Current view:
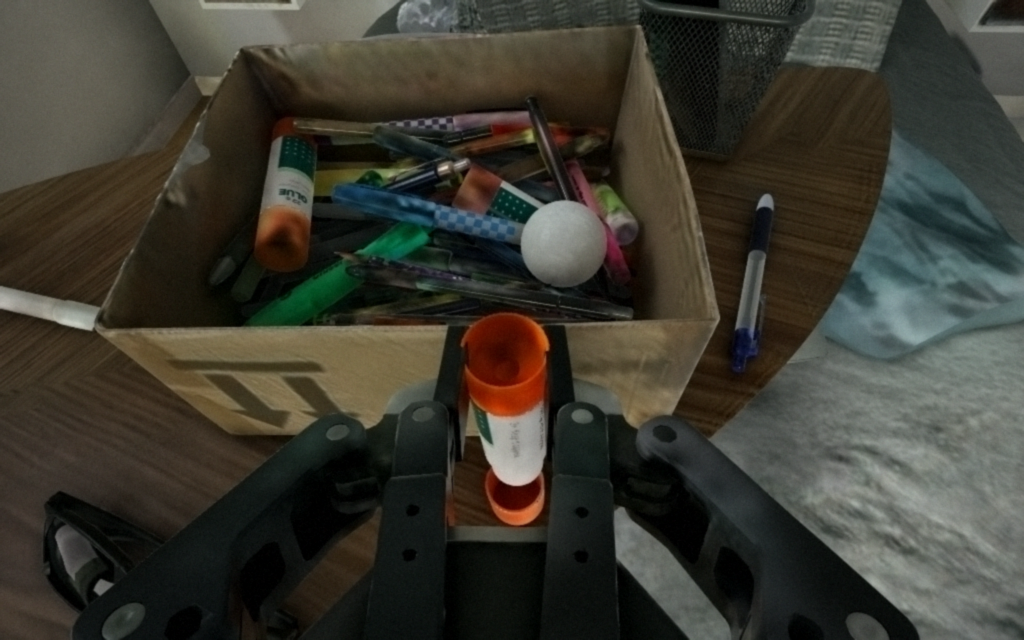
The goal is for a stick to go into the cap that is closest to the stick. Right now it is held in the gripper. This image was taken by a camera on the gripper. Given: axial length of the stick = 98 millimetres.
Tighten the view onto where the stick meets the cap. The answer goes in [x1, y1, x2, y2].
[450, 340, 630, 520]
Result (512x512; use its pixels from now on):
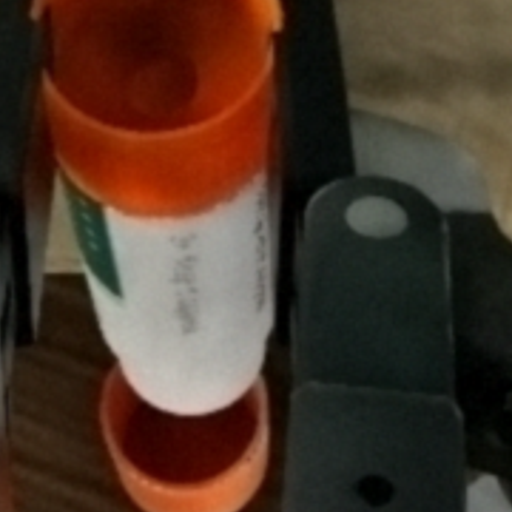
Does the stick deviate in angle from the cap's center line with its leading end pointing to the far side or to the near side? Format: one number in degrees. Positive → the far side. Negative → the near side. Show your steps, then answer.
Leading end at x=191, y=339
50 mm back along its center line: x=176, y=214
If it were straight, that would be at x=170, y=208
The difference has a component of 6.1 px to the near side
At about 7.18 px/mm, that's 6.1 / 7.18 = 0.8 mm
Its top leans asin(0.8 / 50) = 1° that way, so its leading end points to the far side
Answer: 1
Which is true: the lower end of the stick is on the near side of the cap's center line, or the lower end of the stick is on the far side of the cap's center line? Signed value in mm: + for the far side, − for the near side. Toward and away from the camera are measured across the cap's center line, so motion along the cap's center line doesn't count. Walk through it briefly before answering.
Leading end at x=191, y=339, cap at x=183, y=405
Gap along the axis ≈ 5.1 mm
Pushed straight in, it lands at x=192, y=350
Its miss has a component of 52.2 px to the far side
Scale that way ≈ 6.25 px/mm
Offset = 52.2 / 6.25 = 8.4 mm
Answer: 8.4
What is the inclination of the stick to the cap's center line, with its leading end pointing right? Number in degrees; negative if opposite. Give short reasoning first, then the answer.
Leading end at x=191, y=339
50 mm back along its center line: x=176, y=214
If it were straight, that would be at x=170, y=208
The difference has a component of 4.8 px right
At about 7.75 px/mm, that's 4.8 / 7.75 = 0.6 mm
Its top leans asin(0.6 / 50) = 1° that way, so its leading end points left
Answer: -1
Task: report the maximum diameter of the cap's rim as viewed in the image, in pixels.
155 px
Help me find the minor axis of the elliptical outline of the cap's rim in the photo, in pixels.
150 px
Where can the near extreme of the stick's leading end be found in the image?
x=204, y=413
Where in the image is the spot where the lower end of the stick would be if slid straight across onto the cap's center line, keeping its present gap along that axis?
x=182, y=395
